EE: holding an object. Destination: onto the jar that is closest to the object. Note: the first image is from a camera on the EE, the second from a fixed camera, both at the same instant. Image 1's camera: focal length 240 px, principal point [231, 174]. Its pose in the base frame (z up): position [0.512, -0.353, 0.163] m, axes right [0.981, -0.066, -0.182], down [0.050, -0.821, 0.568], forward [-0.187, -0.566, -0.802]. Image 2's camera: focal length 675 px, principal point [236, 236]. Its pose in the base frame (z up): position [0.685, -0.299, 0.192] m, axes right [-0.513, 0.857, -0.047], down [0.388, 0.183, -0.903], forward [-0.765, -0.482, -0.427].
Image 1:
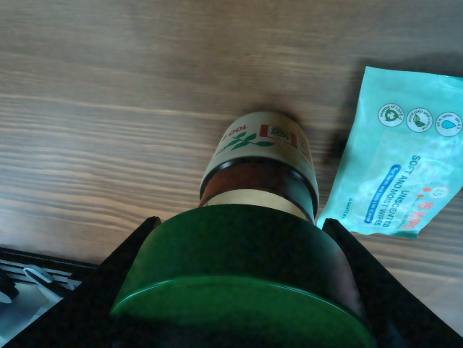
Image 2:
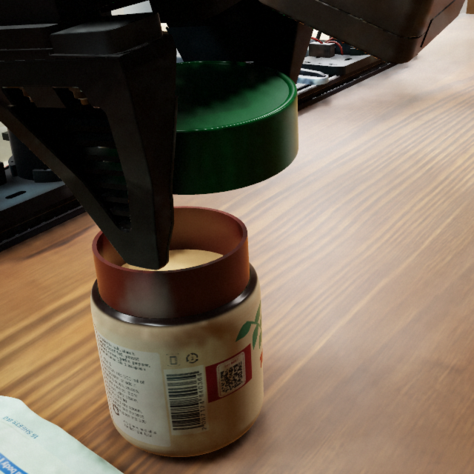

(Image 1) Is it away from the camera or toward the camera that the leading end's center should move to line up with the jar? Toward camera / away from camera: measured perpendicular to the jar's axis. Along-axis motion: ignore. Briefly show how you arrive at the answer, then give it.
Image 1: leading end at [240, 285], jar at [252, 234]
Image 2: leading end at [200, 148], jar at [170, 235]
Let g be the gap along the axis, d the offset away from image 1's camera, and s the offset to the right in image 1
s ≈ -1.5 mm
In image 1 it looks 16.6 mm out along the axis: 0.76 g + 0.65 d + 0.01 s = 16.6
In image 2 it looks 13.3 mm across the axis (right is positive): -0.7 d - 0.71 s = 13.3
Solving: g = 36.8 mm, d = -17.5 mm
Final answer: away

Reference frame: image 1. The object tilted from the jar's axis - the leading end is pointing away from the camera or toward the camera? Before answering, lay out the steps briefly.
If it were straight, the object would be seen about 60° from end-on
It's seen about 56° from end-on
Its back end leans 60 - 56 = 4° toward the camera, so its leading end points away from the camera
Final answer: away

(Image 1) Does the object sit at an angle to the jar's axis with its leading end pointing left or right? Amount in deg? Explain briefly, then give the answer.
Leading end at [240, 285]
10 mm back along its center line: [238, 317]
If it were straight, that would be at [234, 318]
The difference has a component of 3.2 px right
At about 3.5 px/mm, that's 3.2 / 3.5 = 0.9 mm
Its back end leans asin(0.9 / 10) = 5° that way, so its leading end points left
Final answer: 5° left
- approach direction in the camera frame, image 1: [0.18, -0.57, 0.80]
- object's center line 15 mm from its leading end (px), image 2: [197, 107]
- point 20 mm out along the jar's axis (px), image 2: [165, 186]
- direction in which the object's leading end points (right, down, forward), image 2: [0.05, 0.85, 0.53]
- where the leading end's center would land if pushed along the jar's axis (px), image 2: [207, 245]
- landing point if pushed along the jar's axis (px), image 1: [252, 207]

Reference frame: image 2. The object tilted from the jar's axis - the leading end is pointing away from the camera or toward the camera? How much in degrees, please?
7° away

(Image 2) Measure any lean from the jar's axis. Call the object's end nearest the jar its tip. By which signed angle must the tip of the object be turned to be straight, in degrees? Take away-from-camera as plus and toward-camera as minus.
-7°
